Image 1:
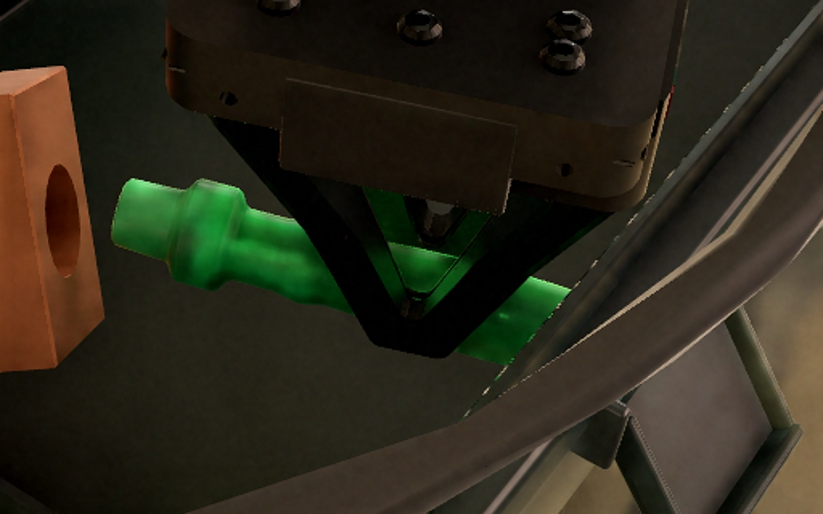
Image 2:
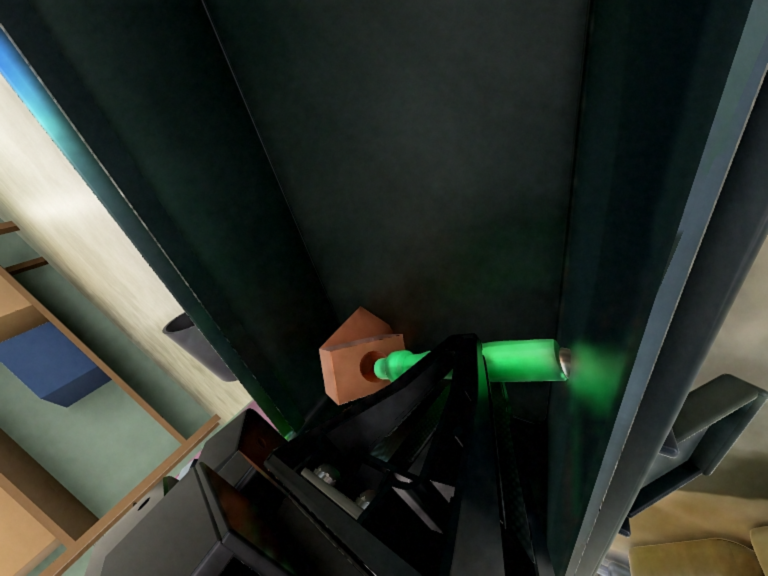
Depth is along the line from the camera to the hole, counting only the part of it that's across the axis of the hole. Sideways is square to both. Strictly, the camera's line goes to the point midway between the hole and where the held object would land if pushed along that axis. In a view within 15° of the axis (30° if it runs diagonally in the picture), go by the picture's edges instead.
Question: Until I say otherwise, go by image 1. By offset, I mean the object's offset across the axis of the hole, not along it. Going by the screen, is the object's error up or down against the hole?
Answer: The error is up on the screen.

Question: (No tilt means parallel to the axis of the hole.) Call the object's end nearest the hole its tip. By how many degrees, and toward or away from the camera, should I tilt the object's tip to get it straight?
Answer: 7.0 degrees, away from the camera.

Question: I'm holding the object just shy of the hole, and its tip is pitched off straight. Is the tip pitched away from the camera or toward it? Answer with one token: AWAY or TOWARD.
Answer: TOWARD

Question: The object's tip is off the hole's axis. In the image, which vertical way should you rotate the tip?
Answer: Down
